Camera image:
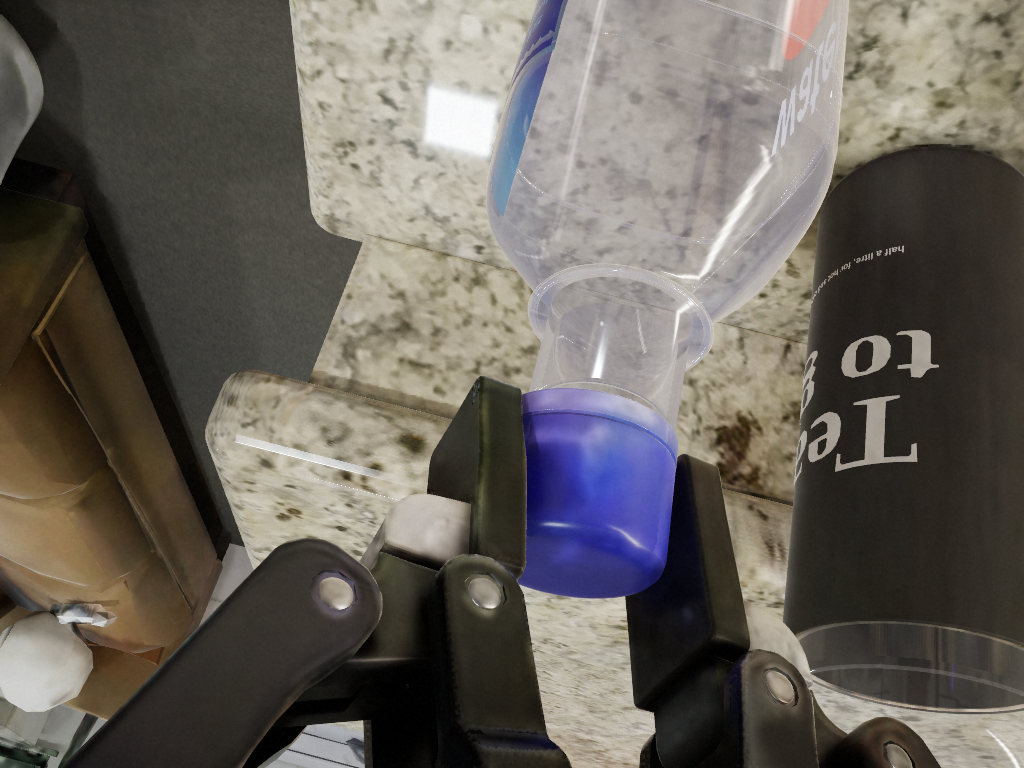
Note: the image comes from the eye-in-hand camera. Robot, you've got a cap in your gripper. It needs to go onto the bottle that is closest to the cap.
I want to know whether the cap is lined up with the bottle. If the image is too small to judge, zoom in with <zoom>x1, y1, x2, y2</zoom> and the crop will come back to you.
<zoom>460, 280, 790, 610</zoom>
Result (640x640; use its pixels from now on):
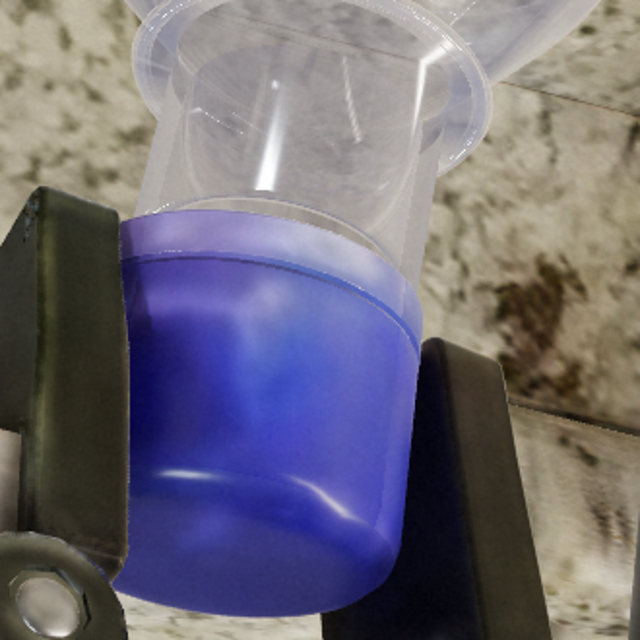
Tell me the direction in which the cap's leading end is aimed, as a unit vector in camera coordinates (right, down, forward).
[0.16, -0.85, 0.51]
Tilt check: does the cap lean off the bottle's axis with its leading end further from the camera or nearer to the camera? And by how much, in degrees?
0°
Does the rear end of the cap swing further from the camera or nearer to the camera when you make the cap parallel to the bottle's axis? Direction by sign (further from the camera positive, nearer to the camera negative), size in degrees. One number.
0
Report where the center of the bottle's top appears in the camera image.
(271, 269)
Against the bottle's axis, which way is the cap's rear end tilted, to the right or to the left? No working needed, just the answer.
Right
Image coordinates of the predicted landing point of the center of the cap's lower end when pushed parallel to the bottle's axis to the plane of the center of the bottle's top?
(250, 263)
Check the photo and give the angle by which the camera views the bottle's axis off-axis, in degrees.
60°
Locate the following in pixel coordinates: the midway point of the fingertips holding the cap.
(215, 338)
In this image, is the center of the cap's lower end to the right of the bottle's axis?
No
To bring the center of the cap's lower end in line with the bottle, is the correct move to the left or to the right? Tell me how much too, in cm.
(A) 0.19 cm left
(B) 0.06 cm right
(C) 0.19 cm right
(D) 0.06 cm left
C
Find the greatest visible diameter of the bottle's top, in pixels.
295 px
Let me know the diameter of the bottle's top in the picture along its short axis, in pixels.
145 px
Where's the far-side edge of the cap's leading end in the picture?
(226, 380)
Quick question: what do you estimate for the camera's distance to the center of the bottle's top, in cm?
16.7 cm
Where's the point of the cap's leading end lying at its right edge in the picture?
(421, 330)
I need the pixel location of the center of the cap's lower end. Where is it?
(241, 302)
